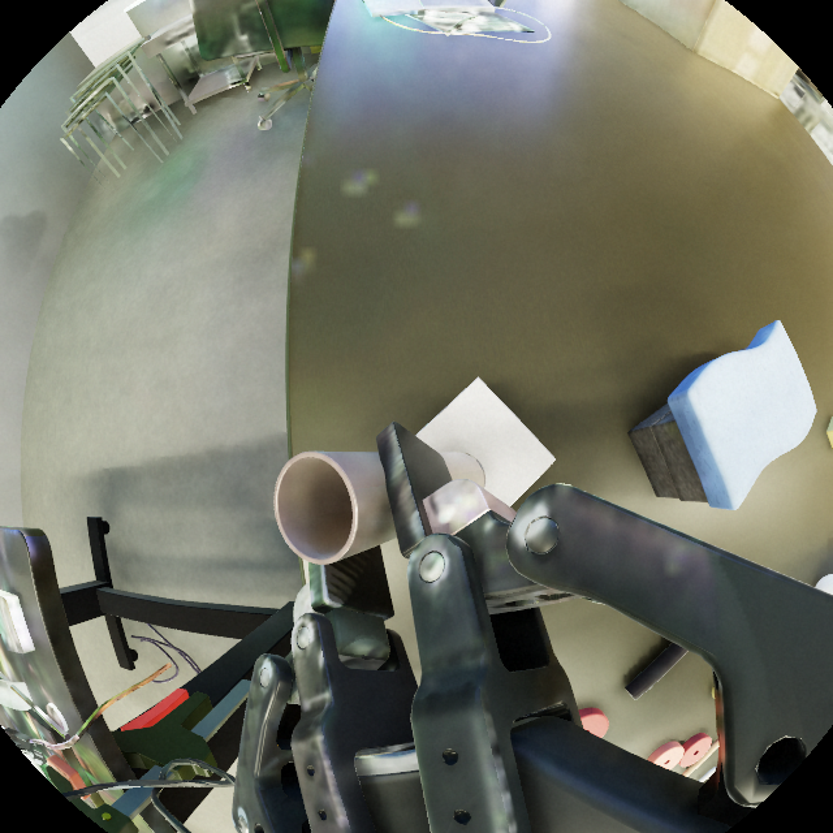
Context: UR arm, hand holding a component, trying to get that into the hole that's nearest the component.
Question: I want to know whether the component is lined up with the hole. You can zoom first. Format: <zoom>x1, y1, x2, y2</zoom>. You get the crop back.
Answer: <zoom>300, 340, 630, 670</zoom>
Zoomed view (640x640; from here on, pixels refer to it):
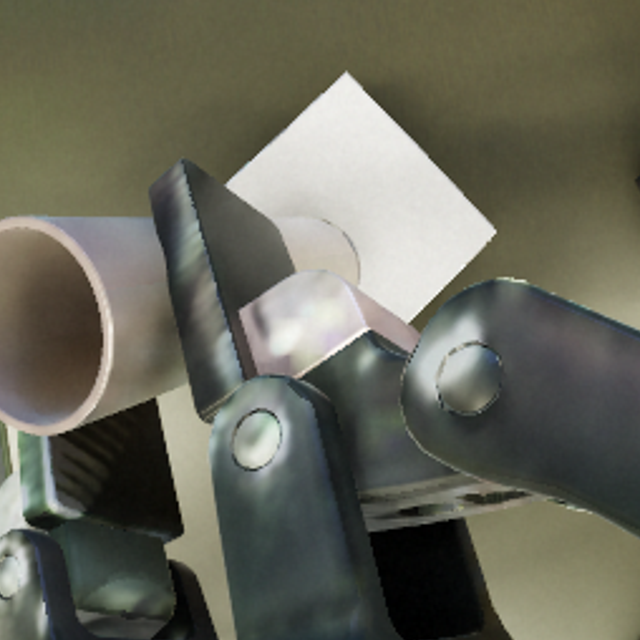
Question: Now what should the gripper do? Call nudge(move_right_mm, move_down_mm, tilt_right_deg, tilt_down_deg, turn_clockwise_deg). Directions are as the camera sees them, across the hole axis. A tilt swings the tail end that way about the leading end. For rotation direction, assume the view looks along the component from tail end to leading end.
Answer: nudge(0.2, -0.2, 24, -3, 0)
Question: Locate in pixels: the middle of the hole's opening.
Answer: (304, 271)
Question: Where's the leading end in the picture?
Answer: (305, 273)
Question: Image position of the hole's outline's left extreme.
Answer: (247, 272)
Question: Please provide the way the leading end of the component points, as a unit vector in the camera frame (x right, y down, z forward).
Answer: [0.44, 0.09, 0.89]
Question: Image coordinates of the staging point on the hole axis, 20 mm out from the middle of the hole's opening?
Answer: (311, 273)
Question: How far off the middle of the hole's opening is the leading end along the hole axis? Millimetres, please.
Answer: Hard to tell when looking along the axis: about 0 to 8 mm. A side view would help.
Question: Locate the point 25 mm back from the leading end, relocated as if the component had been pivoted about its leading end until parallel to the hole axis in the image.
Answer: (314, 275)
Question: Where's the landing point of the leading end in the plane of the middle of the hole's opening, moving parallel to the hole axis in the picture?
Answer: (303, 272)
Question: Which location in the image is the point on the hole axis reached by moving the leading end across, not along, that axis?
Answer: (306, 272)
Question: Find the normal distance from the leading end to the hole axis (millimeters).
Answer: 0 mm
